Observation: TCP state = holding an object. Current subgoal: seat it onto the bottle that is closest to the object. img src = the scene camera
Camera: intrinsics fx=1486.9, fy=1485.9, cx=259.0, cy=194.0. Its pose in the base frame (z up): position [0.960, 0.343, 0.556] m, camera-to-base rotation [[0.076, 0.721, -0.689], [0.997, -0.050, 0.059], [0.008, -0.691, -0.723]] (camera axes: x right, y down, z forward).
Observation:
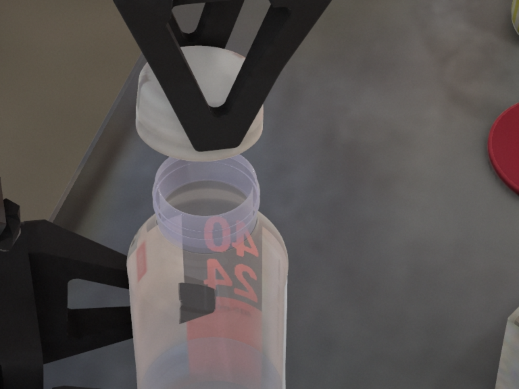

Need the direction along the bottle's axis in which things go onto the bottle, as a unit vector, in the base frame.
[0.00, 0.00, -1.00]

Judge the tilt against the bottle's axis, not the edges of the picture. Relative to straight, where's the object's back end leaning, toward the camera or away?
It's leaning away from the camera.

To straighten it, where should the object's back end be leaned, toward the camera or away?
It should be leaned toward the camera.

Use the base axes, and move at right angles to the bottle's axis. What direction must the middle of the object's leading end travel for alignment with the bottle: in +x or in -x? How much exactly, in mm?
+x, 2.9 mm

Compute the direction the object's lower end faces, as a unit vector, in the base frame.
[0.17, -0.05, -0.98]

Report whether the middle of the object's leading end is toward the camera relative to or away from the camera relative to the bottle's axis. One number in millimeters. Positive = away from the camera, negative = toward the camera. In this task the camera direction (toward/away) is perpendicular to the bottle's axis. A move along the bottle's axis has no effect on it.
2.8

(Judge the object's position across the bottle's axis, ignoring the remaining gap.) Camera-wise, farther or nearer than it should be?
Farther

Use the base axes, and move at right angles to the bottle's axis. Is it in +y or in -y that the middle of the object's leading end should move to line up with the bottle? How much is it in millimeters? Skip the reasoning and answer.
+y, 1.6 mm

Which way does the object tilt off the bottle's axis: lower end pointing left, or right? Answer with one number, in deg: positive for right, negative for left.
-2.8

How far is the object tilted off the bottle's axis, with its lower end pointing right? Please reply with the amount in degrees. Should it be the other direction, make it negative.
-2.8
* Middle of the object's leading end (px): (199, 127)
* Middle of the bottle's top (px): (205, 180)
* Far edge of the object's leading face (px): (197, 92)
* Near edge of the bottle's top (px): (206, 218)
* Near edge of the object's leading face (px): (200, 163)
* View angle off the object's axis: 56.3°
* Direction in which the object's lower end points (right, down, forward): [-0.05, 0.81, 0.59]
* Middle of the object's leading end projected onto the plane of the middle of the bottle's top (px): (200, 174)
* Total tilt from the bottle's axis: 10.3°
